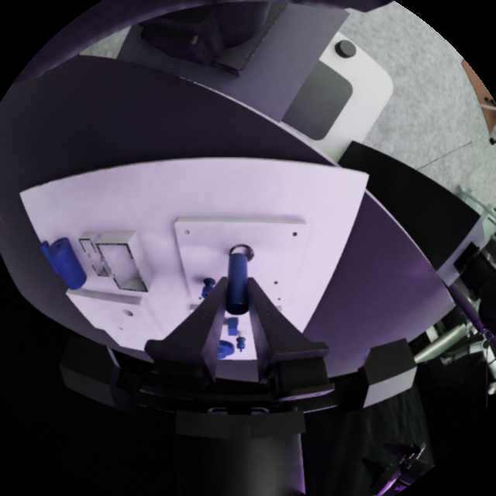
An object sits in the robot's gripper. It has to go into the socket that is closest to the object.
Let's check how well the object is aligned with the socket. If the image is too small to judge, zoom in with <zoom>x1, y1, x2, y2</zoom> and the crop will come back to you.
<zoom>190, 220, 290, 320</zoom>
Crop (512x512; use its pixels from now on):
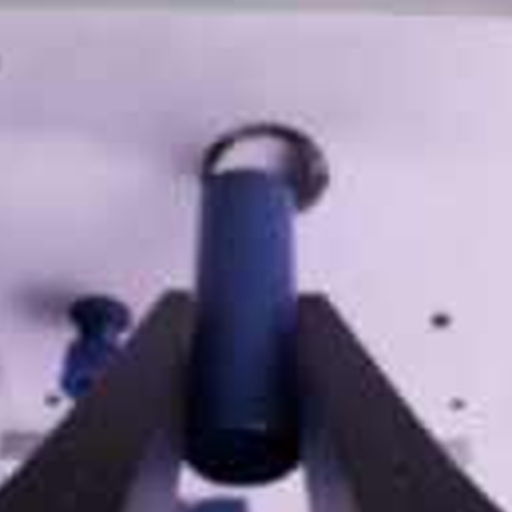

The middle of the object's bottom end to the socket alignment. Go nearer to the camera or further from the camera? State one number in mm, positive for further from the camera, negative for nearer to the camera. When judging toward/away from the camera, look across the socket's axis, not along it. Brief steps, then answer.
Leading end at [245, 201], socket at [264, 174]
Gap along the axis ≈ 10.7 mm
Pushed straight in, it lands at [246, 159]
Its miss has a component of 15.4 px nearer to the camera
Scale that way ≈ 4.44 px/mm
Offset = 15.4 / 4.44 = 3.5 mm
Answer: 3.5

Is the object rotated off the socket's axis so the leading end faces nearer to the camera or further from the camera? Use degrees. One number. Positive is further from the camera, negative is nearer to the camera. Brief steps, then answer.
If it were straight, the object would be seen about 42° from end-on
It's seen about 43° from end-on
Its rear end leans 43 - 42 = 1° further from the camera, so its leading end points nearer to the camera
Answer: -1
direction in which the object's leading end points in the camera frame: [-0.03, -0.64, 0.77]
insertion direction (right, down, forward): [-0.03, -0.63, 0.78]
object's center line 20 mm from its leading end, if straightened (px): [244, 292]
